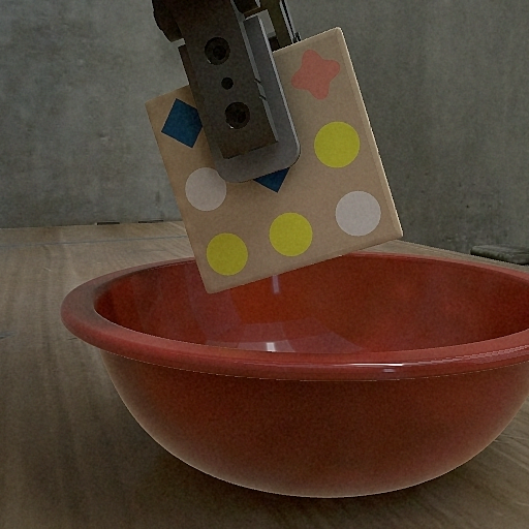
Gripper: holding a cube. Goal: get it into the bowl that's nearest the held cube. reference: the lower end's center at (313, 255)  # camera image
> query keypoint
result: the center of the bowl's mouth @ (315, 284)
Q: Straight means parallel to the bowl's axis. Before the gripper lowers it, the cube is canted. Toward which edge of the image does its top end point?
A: Left
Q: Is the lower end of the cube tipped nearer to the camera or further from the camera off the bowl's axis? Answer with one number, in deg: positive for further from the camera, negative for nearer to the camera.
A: -3
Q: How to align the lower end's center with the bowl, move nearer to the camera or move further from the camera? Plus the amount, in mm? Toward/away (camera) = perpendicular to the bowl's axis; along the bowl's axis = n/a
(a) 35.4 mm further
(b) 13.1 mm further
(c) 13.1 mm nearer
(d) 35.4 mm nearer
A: b
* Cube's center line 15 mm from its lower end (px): (299, 209)
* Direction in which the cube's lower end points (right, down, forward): [0.30, 0.95, 0.08]
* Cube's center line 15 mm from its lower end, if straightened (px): (313, 207)
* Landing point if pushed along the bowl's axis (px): (313, 292)
